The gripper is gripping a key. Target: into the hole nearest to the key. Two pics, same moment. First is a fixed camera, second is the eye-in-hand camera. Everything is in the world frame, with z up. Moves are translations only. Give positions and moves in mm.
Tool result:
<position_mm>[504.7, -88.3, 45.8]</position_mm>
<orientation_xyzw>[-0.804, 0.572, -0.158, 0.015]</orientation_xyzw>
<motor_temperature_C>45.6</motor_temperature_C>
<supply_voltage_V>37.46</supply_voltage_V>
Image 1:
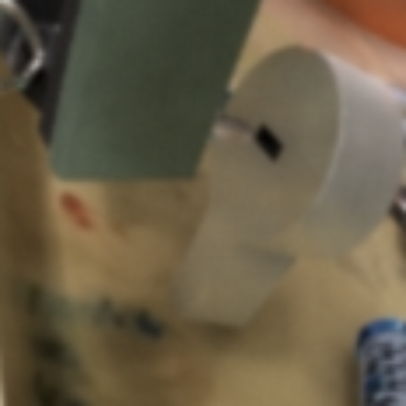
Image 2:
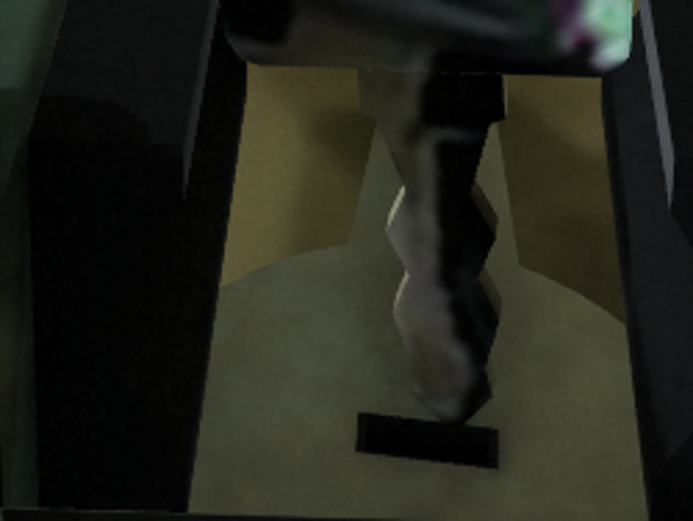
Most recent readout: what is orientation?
[-0.804, 0.572, -0.158, 0.015]

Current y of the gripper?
-88.3 mm
